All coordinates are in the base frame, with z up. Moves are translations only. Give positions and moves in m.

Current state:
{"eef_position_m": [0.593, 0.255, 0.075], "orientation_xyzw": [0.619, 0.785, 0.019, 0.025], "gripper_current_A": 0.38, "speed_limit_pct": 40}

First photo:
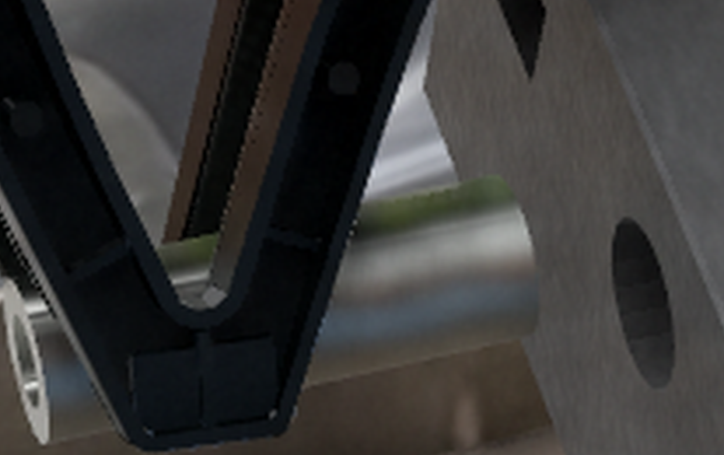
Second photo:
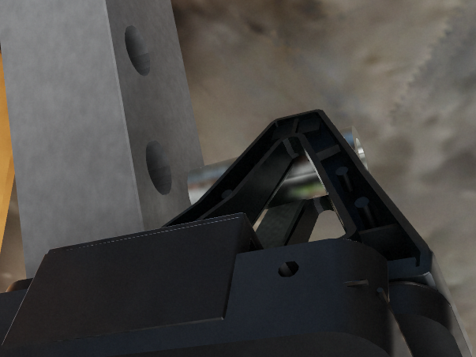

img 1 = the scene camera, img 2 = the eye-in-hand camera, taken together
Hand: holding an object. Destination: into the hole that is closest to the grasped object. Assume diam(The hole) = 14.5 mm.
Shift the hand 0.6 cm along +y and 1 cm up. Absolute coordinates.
[0.593, 0.261, 0.085]
